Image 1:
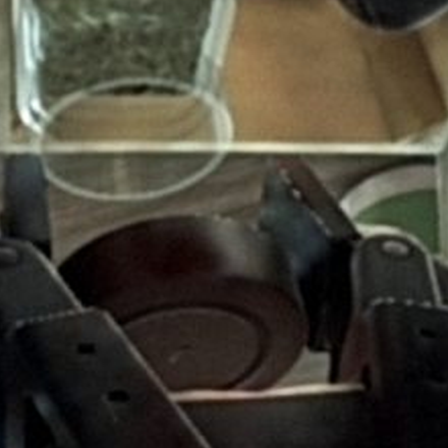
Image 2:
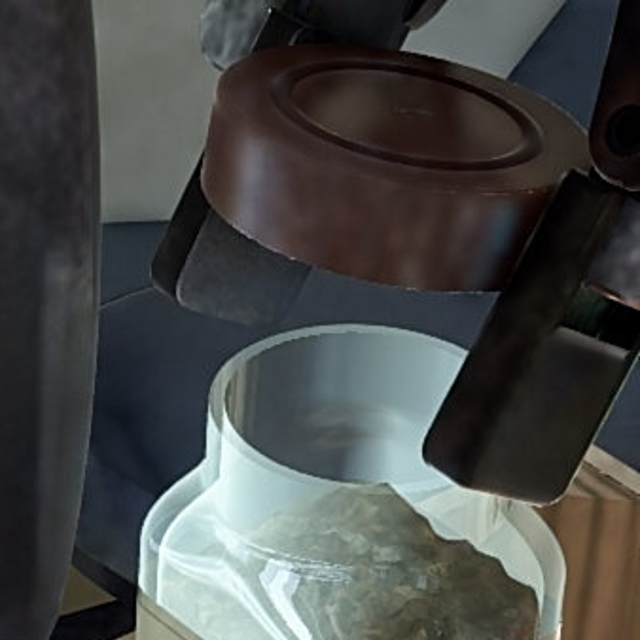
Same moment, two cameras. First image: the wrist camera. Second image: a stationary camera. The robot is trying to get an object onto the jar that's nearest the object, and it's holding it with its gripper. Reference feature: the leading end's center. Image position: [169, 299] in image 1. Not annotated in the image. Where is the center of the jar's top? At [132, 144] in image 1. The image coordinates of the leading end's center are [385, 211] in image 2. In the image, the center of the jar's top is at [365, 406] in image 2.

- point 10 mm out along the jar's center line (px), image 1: [137, 188]
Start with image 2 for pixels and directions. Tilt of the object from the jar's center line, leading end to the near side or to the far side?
near side
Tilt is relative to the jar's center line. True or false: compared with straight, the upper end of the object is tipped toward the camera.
False
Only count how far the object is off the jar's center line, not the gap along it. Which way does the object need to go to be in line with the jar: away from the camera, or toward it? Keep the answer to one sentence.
It needs to go away from the camera.
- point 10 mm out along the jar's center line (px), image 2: [370, 337]
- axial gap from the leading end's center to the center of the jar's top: 30.8 mm
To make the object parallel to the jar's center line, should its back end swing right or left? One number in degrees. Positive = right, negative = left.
-7
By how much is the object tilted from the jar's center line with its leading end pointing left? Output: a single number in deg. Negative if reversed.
+7
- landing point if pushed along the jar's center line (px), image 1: [152, 155]
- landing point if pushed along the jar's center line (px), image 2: [366, 431]
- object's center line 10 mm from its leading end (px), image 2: [403, 132]
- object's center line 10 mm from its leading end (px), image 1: [176, 346]
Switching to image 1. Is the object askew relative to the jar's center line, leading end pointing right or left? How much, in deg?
left, 2 degrees
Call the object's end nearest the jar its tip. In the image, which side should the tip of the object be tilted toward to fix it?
Right
